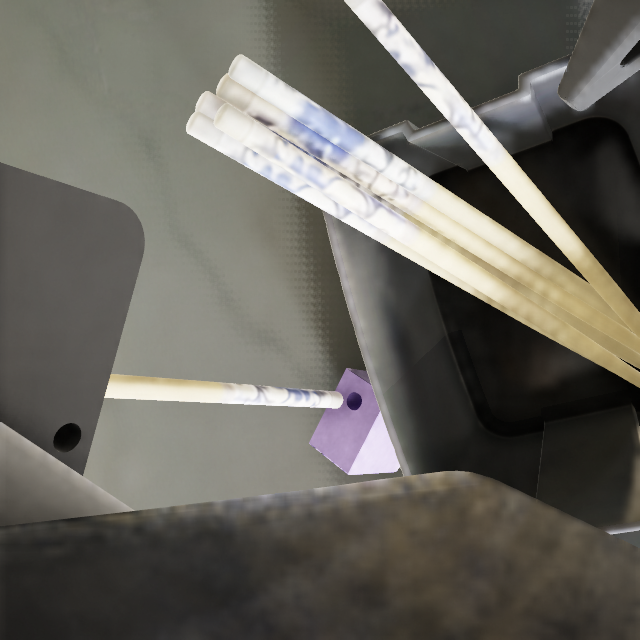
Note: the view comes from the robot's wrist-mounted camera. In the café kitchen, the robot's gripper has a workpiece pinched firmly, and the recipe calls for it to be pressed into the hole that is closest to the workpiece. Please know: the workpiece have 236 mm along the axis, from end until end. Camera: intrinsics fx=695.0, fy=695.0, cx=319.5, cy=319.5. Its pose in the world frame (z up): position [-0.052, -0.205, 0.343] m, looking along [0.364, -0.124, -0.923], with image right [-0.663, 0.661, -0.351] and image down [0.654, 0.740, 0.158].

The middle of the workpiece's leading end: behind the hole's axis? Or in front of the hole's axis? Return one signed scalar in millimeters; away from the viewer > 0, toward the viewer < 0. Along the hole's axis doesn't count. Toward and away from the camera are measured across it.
7

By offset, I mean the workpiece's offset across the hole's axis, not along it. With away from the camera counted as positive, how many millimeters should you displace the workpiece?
-7 mm

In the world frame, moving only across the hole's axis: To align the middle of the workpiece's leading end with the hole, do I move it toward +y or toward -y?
+y

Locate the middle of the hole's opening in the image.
(354, 401)

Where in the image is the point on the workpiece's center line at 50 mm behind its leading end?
(264, 395)

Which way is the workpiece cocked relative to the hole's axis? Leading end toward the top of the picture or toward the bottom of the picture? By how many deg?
up, 1 degree

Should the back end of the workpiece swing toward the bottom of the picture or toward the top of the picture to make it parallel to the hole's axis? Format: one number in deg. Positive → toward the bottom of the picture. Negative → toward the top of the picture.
-1

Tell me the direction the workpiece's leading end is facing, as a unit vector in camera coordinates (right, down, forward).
[0.59, 0.13, 0.80]

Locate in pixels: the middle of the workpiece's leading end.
(337, 400)

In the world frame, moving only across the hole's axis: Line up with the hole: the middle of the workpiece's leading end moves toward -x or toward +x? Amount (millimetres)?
-x, 6 mm

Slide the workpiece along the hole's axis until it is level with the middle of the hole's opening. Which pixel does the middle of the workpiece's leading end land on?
(340, 400)

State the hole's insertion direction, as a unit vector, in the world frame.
[0.00, 0.39, -0.92]

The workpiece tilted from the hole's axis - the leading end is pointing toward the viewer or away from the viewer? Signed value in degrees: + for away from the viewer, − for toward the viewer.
-1

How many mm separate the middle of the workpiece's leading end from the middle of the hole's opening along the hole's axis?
2 mm

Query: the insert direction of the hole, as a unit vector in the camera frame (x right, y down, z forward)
[0.58, 0.14, 0.80]

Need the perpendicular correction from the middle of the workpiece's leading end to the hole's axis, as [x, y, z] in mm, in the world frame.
[-5.6, 4.5, 1.9]

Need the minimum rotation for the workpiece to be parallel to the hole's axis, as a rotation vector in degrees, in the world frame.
[0, -1, 0]
